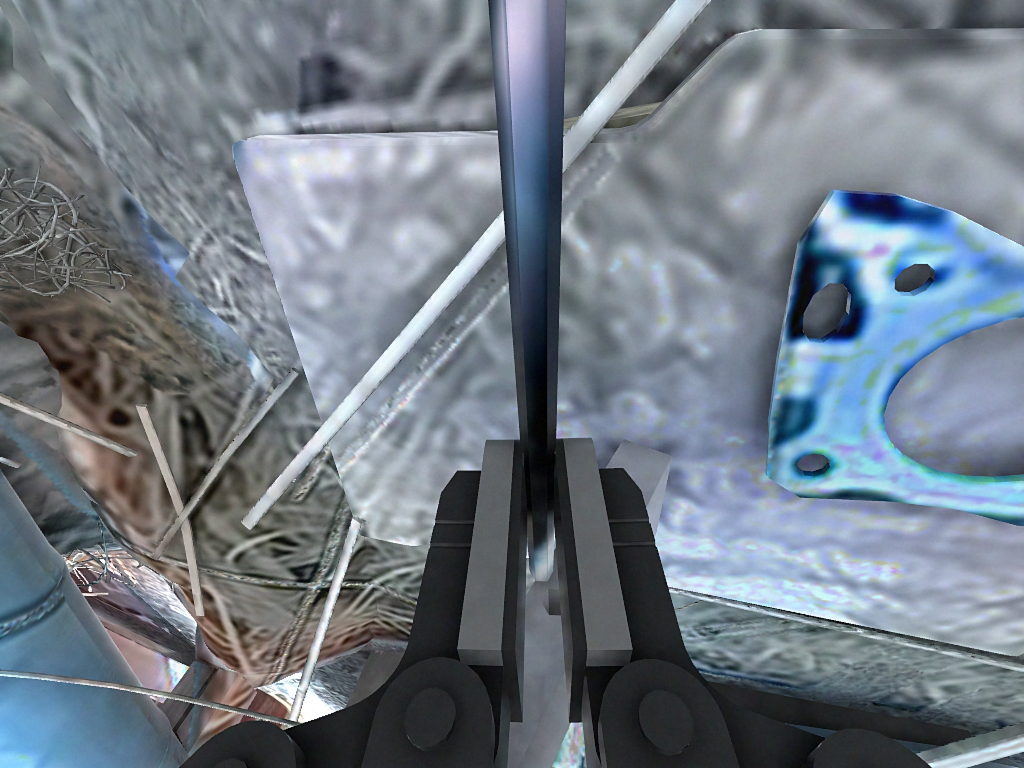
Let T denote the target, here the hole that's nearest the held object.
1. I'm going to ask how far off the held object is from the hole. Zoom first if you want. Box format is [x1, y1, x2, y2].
[420, 500, 620, 700]
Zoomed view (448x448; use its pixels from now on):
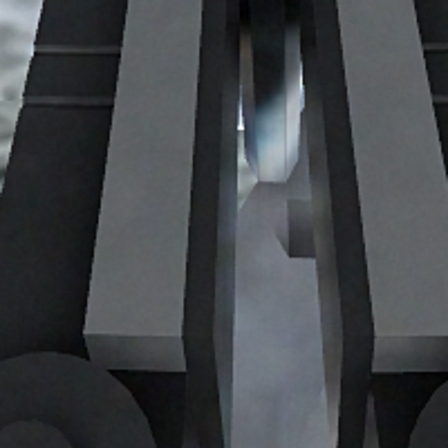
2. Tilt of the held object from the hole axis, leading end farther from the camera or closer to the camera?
Farther
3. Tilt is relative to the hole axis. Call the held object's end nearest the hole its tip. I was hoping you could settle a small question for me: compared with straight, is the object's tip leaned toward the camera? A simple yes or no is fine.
No
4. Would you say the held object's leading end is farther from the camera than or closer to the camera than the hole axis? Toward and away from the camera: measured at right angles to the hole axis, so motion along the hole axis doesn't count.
Farther
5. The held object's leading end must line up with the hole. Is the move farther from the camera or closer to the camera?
Closer
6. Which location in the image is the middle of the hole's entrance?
(305, 228)
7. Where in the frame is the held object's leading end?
(271, 158)
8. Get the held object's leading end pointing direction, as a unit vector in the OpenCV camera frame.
[0.06, 0.69, 0.73]
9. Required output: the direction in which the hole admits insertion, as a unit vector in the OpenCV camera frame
[0.06, 0.80, 0.60]
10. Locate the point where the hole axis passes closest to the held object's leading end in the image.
(305, 221)
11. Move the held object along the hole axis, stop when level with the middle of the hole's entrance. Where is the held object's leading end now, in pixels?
(272, 165)
